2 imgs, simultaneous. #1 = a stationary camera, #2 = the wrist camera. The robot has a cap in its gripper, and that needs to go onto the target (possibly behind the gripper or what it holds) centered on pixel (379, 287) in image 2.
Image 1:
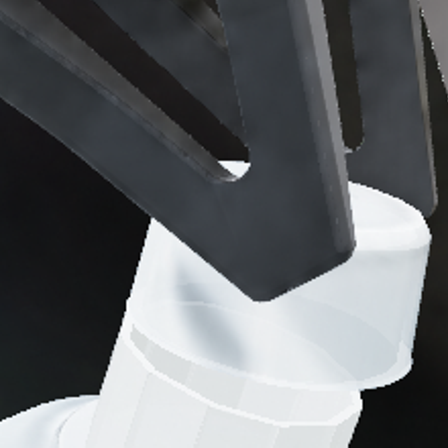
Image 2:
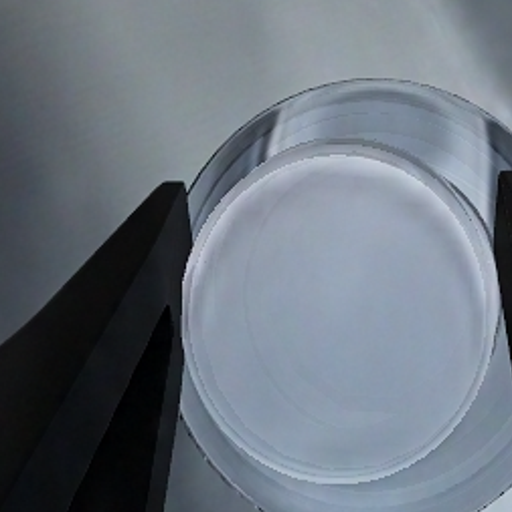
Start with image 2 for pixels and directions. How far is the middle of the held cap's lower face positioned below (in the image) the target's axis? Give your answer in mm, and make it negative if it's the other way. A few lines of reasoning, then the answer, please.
Leading end at (343,283), target at (379,287)
Gap along the axis ≈ 3.7 mm
Pushed straight on, it lands at (342,283)
Its miss has a component of 4.7 px toward the top of the picture
Scale that way ≈ 7.19 px/mm
Offset = 4.7 / 7.19 = 0.7 mm
Final answer: -0.7

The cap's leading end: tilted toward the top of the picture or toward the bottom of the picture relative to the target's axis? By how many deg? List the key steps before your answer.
Leading end at (343,283)
20 mm back along its center line: (346,306)
If it were straight, that would be at (344,282)
The difference has a component of 23.5 px toward the bottom of the picture
At about 8.8 px/mm, that's 23.5 / 8.8 = 2.7 mm
Its tail end leans asin(2.7 / 20) = 8° that way, so its leading end points toward the top of the picture
Final answer: 8 degrees up

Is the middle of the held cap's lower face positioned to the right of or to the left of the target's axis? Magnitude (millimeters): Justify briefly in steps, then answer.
Leading end at (343,283), target at (379,287)
Gap along the axis ≈ 3.7 mm
Pushed straight on, it lands at (342,283)
Its miss has a component of 36.4 px to the left
Scale that way ≈ 6.6 px/mm
Offset = 36.4 / 6.6 = 5.5 mm
Final answer: 5.5 mm left

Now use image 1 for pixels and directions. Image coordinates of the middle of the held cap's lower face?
(270,327)

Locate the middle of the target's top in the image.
(242,357)

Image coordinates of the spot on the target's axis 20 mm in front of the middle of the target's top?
(286,230)

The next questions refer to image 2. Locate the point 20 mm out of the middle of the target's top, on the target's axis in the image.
(387,288)

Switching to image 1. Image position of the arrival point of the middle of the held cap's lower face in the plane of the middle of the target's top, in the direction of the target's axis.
(262,350)
